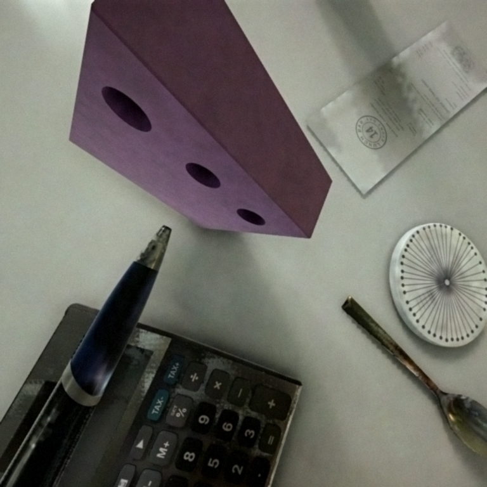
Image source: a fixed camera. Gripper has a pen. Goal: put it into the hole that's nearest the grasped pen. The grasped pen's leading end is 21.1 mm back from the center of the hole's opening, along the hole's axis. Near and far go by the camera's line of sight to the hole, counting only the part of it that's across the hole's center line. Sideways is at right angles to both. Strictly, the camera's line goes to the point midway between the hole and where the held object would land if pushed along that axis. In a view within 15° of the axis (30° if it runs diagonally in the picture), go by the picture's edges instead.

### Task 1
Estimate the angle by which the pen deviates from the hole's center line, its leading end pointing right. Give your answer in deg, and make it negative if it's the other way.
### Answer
-1

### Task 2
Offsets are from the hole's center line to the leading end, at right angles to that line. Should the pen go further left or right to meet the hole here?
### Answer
right

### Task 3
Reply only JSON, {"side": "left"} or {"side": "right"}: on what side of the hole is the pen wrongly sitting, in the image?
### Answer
{"side": "left"}

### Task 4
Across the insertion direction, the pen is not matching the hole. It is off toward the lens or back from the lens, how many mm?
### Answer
Back from the lens, 4.3 mm.

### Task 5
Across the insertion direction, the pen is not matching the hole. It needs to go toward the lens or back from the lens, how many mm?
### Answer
Toward the lens, 4.3 mm.

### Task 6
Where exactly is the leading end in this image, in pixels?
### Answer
(167, 227)

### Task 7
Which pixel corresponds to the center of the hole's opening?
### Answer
(203, 176)

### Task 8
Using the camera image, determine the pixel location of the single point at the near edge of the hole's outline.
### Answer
(207, 169)

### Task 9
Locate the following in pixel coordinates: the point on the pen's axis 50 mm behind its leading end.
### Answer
(85, 380)

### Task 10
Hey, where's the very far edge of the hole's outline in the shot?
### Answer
(199, 182)

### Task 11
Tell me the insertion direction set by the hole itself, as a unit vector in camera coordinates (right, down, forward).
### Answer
[0.41, -0.88, 0.23]

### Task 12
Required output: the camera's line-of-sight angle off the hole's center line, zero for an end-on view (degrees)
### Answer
66°

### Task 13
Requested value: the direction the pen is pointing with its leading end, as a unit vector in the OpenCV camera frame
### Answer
[0.39, -0.89, 0.24]

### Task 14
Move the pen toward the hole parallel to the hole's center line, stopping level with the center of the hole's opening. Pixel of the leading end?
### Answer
(195, 177)

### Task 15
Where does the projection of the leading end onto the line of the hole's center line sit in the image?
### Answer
(174, 228)
